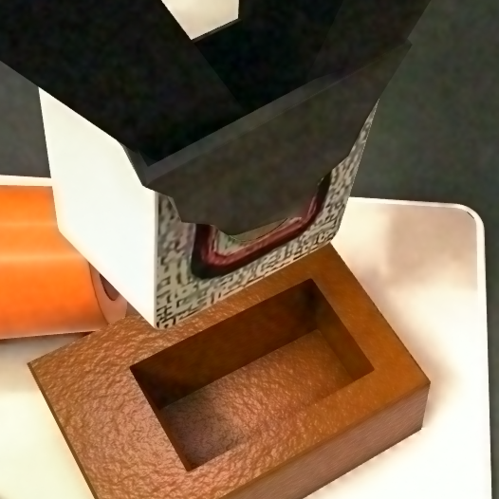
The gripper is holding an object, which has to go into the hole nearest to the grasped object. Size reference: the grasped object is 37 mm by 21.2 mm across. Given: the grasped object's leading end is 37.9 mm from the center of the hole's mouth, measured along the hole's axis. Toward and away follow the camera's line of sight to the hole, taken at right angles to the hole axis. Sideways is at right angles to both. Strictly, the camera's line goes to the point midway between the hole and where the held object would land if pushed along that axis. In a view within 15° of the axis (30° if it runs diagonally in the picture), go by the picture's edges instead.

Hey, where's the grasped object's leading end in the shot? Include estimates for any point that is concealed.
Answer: (209, 240)
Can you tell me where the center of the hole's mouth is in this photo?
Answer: (253, 368)
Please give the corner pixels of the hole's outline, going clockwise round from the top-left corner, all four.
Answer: (128, 366), (311, 277), (375, 370), (187, 472)
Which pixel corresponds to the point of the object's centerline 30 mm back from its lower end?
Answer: (227, 69)
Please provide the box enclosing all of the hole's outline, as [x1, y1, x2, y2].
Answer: [128, 277, 375, 472]
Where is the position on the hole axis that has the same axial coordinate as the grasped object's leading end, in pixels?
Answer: (217, 259)
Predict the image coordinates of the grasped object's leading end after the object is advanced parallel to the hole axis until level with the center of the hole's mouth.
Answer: (247, 353)
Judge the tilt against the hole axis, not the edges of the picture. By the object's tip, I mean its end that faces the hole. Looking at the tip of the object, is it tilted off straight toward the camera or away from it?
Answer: Toward
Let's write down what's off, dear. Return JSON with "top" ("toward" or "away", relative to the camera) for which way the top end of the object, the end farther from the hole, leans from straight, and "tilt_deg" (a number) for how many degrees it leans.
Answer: {"top": "away", "tilt_deg": 3}
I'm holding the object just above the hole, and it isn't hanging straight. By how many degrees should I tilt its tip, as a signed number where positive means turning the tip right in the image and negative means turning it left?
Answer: 17°
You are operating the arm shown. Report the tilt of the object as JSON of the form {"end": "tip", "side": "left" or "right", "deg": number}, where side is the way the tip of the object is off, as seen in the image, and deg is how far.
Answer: {"end": "tip", "side": "left", "deg": 17}
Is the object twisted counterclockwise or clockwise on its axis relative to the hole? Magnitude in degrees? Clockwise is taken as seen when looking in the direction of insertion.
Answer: Counterclockwise, 13°
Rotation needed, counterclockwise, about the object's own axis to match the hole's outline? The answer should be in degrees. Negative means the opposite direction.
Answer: -13
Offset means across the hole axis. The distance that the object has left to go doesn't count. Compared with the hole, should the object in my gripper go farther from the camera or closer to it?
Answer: It should go closer to the camera.
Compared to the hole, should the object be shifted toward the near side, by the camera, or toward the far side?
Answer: Toward the near side, 4 mm.
